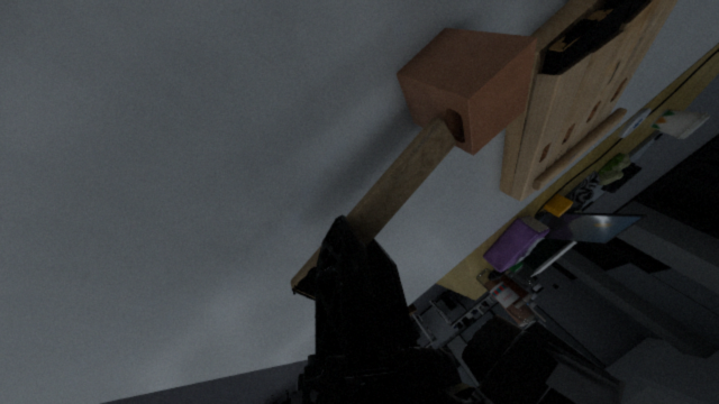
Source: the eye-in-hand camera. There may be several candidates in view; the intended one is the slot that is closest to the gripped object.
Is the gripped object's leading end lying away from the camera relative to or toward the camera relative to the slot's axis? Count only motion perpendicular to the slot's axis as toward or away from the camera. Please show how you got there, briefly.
Leading end at (444, 130), slot at (455, 126)
Gap along the axis ≈ 1.2 mm
Pushed straight in, it lands at (446, 129)
Its miss has a component of 8.4 px away from the camera
Scale that way ≈ 0.79 px/mm
Offset = 8.4 / 0.79 = 10.6 mm
Answer: Away

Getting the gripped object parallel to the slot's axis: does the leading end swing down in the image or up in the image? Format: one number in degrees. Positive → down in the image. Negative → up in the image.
7

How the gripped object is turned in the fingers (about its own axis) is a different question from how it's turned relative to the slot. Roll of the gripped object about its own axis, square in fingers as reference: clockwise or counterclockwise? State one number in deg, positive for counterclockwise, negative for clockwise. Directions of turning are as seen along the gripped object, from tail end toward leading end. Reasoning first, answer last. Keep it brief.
Across its leading end, its midline runs from (435, 116) to (453, 143)
Square in the fingers, that would run from (438, 116) to (450, 143)
So it's rolled about 12° counterclockwise
Answer: 12

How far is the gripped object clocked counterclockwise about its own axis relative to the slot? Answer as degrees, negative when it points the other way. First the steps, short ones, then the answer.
Across its leading end, its midline runs from (435, 116) to (453, 143)
Matched to the slot, that would run from (441, 117) to (448, 142)
So it's rolled about 20° counterclockwise
Answer: 20

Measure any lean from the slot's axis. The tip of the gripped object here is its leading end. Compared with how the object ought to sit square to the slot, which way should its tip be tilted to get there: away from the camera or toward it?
Toward it

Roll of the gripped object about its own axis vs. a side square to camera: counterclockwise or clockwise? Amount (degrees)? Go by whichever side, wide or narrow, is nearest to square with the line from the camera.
Clockwise, 35°
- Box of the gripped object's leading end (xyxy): [432, 116, 457, 144]
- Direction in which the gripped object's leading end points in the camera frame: [0.66, -0.75, -0.02]
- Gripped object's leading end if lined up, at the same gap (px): (454, 128)
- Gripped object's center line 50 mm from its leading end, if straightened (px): (386, 182)
